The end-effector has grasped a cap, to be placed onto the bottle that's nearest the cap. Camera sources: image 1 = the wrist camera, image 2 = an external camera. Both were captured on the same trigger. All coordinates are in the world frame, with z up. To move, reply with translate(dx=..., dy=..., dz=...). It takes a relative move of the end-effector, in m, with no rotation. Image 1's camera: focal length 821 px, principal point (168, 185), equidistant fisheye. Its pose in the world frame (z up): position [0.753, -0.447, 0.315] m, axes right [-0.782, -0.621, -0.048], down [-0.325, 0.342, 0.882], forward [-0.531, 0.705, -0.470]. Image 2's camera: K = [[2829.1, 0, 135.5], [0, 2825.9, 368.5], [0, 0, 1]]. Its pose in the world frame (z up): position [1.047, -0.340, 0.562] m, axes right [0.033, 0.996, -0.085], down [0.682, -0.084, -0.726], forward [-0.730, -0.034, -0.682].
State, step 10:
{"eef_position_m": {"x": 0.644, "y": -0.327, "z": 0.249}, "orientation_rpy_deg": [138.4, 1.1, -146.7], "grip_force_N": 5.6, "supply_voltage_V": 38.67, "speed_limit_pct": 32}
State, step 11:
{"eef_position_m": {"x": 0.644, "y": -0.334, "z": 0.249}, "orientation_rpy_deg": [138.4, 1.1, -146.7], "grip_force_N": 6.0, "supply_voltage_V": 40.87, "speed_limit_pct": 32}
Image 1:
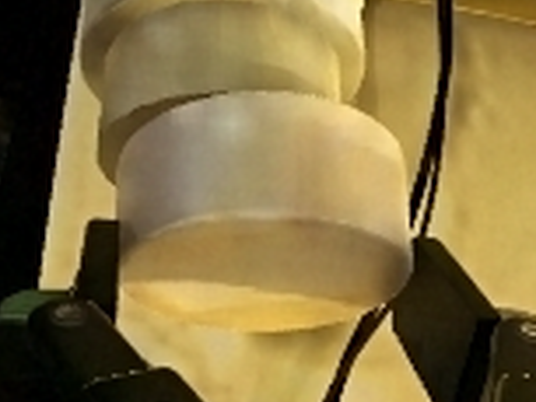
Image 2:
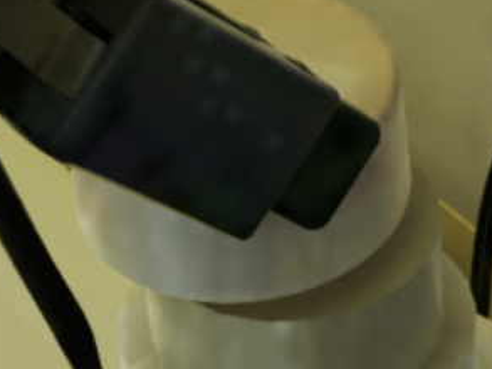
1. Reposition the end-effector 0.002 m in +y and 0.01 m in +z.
translate(dx=0.000, dy=0.002, dz=0.010)
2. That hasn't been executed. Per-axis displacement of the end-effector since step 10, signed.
{"x": 0.000, "y": -0.007, "z": 0.000}
